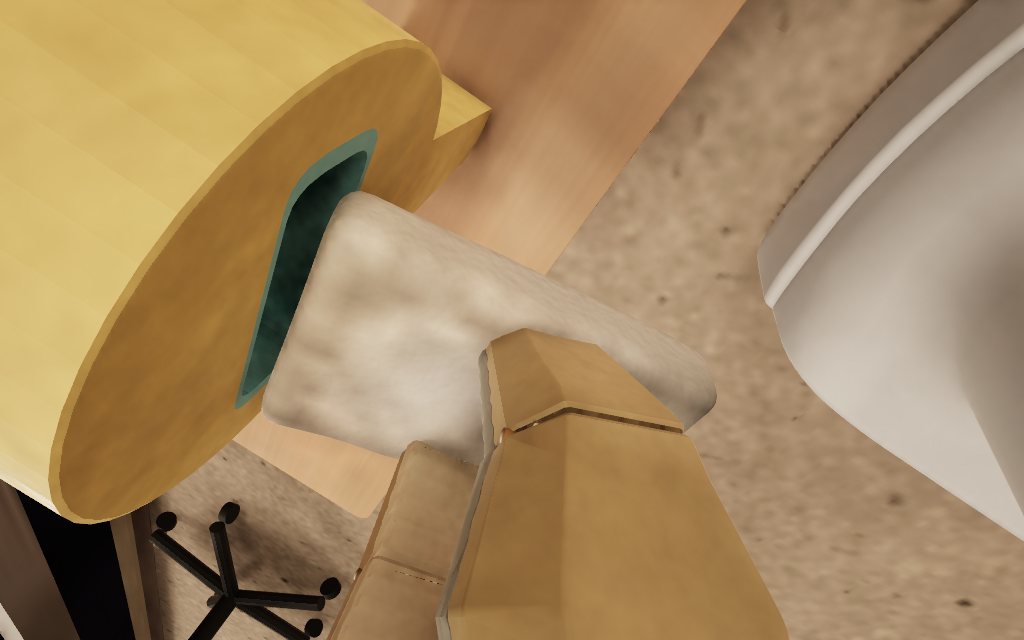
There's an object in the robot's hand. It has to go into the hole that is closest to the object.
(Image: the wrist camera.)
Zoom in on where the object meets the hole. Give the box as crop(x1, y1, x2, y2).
crop(80, 0, 630, 550)
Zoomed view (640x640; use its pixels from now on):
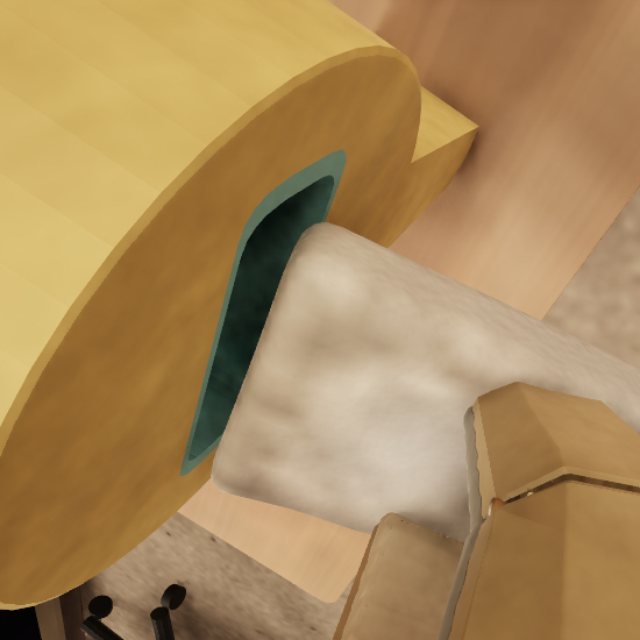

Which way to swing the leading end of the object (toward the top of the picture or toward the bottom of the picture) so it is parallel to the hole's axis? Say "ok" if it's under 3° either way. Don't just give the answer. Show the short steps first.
Leading end at (250, 361)
30 mm back along its center line: (383, 409)
If it were straight, that would be at (369, 440)
The difference has a component of 33.1 px toward the top of the picture
At about 4.62 px/mm, that's 33.1 / 4.62 = 7.2 mm
Its rear end leans asin(7.2 / 30) = 14° that way, so its leading end points toward the bottom of the picture
Answer: Up

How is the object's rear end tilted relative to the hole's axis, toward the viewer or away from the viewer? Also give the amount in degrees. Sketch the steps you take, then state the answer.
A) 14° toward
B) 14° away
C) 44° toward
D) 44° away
If it were straight, the object would be seen about 75° from end-on
It's seen about 89° from end-on
Its rear end leans 89 - 75 = 14° away from the viewer, so its leading end points toward the viewer
Answer: B

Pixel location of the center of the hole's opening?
(254, 334)

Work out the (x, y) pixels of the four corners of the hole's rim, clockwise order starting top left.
(251, 221), (342, 164), (256, 400), (181, 472)

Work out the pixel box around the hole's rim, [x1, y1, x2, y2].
[181, 164, 342, 472]

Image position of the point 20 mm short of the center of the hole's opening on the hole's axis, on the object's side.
(333, 386)

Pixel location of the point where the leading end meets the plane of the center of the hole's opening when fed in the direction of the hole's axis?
(239, 354)
